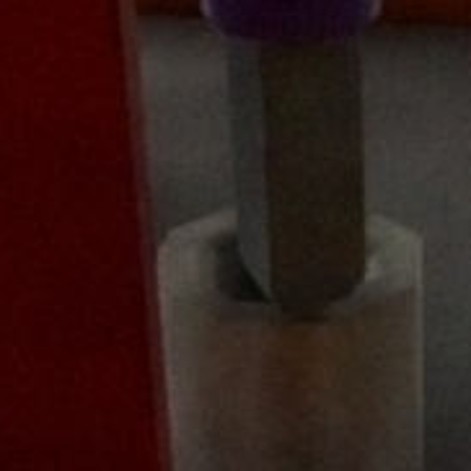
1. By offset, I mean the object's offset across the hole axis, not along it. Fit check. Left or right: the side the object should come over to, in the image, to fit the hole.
Left
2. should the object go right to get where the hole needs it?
no
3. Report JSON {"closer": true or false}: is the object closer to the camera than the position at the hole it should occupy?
{"closer": true}
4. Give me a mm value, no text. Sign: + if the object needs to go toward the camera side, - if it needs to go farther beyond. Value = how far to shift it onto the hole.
-9.6
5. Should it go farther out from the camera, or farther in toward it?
Farther out from the camera, 9.6 mm.
